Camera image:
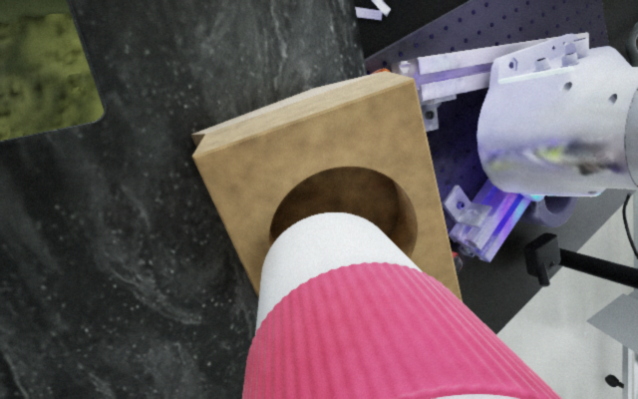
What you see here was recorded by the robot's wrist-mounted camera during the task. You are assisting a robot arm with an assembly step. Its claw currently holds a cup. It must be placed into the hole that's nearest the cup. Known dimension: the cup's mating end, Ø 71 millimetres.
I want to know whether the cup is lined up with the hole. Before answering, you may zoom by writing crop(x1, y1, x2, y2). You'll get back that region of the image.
crop(150, 9, 540, 399)
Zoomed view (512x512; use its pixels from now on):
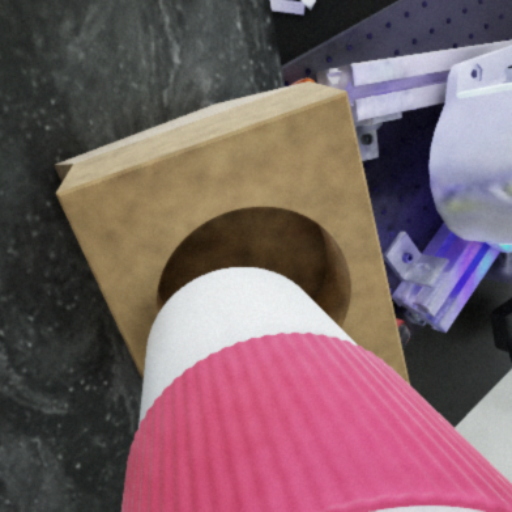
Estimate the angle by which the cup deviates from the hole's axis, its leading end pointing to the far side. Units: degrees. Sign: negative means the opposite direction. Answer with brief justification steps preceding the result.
Leading end at [236, 349]
50 mm back along its center line: [266, 433]
If it were straight, that would be at [262, 441]
The difference has a component of 6.1 px to the near side
At about 2.7 px/mm, that's 6.1 / 2.7 = 2.3 mm
Its rear end leans asin(2.3 / 50) = 3° that way, so its leading end points to the far side
So: 3
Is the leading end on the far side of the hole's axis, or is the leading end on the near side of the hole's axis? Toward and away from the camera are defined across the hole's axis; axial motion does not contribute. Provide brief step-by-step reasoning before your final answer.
Leading end at [236, 349], hole at [255, 301]
Gap along the axis ≈ 2.8 mm
Pushed straight in, it lands at [235, 345]
Its miss has a component of 34.5 px to the far side
Scale that way ≈ 2.29 px/mm
Offset = 34.5 / 2.29 = 15.1 mm
So: Far side
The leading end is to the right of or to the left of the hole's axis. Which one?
Left
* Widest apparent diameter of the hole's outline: 198 px
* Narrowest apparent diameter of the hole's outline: 173 px
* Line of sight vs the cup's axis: 31°
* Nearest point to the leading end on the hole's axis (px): [257, 305]
